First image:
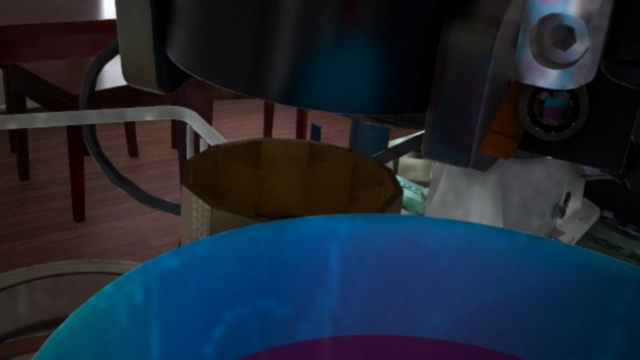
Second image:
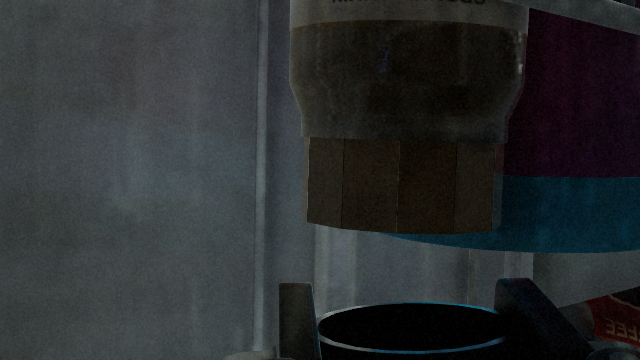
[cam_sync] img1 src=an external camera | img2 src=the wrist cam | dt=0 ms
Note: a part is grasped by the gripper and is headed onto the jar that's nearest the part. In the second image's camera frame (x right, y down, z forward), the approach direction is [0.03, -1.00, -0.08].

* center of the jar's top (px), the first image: [293, 175]
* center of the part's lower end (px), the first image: [314, 64]
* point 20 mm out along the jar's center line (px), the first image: [302, 61]
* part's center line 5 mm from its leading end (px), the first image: [319, 31]
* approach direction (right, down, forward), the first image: [-0.08, 0.91, 0.40]
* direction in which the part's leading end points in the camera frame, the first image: [-0.16, 0.91, 0.40]
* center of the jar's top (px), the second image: [400, 221]
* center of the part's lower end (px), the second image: [412, 324]
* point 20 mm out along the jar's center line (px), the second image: [396, 323]
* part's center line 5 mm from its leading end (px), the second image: [413, 348]
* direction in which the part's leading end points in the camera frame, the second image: [-0.04, -1.00, -0.06]
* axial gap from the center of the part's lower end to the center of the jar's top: 0.022 m
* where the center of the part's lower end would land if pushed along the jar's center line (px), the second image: [417, 217]
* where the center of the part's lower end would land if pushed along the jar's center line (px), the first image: [303, 198]
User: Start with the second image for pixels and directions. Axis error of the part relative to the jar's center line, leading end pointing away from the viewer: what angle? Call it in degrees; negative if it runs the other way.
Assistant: 1
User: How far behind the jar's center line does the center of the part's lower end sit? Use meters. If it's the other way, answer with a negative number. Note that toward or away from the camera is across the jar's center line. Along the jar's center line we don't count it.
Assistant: 0.008
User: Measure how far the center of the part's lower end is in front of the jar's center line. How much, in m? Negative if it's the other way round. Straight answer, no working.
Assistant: -0.008
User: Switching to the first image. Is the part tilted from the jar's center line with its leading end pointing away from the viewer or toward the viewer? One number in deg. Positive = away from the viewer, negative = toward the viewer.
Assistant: 0
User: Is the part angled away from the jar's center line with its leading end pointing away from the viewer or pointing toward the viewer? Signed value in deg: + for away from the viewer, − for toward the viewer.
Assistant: 0
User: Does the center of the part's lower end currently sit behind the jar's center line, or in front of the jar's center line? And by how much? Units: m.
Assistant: in front, 0.009 m
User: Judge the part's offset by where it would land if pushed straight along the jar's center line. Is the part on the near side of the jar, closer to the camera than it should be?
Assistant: Yes
